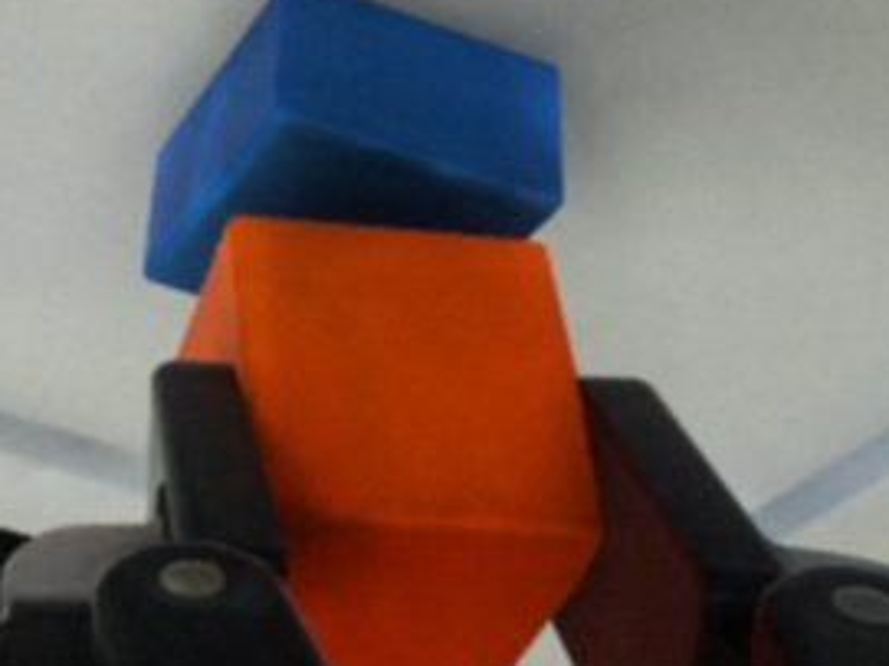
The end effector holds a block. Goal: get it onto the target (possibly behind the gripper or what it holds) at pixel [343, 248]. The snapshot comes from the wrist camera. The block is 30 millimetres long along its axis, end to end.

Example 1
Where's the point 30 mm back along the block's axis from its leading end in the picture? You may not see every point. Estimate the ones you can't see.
[387, 615]
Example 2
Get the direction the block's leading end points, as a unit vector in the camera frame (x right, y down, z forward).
[-0.01, -0.76, 0.65]
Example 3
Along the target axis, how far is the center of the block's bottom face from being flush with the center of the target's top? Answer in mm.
10.3 mm
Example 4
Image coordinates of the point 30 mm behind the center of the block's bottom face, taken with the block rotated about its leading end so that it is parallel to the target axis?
[330, 625]
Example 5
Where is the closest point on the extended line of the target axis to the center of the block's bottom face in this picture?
[339, 340]
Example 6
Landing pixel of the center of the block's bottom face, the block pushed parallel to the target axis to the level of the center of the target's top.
[346, 229]
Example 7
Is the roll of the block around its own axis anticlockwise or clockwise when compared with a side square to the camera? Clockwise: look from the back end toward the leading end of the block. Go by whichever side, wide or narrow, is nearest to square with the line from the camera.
clockwise
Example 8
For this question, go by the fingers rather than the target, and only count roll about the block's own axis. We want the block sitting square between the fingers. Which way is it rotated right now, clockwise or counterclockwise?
Right now it's rotated clockwise, by 8°.
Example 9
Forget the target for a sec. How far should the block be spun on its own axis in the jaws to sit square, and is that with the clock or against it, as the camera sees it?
8 degrees against the clock
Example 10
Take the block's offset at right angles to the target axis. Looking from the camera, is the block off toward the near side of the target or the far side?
Near side
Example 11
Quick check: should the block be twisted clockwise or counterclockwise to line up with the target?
clockwise
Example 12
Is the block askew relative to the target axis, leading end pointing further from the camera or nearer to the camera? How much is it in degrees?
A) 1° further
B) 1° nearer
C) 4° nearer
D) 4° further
D
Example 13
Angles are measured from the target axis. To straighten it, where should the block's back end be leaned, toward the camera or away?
It should be leaned away from the camera.
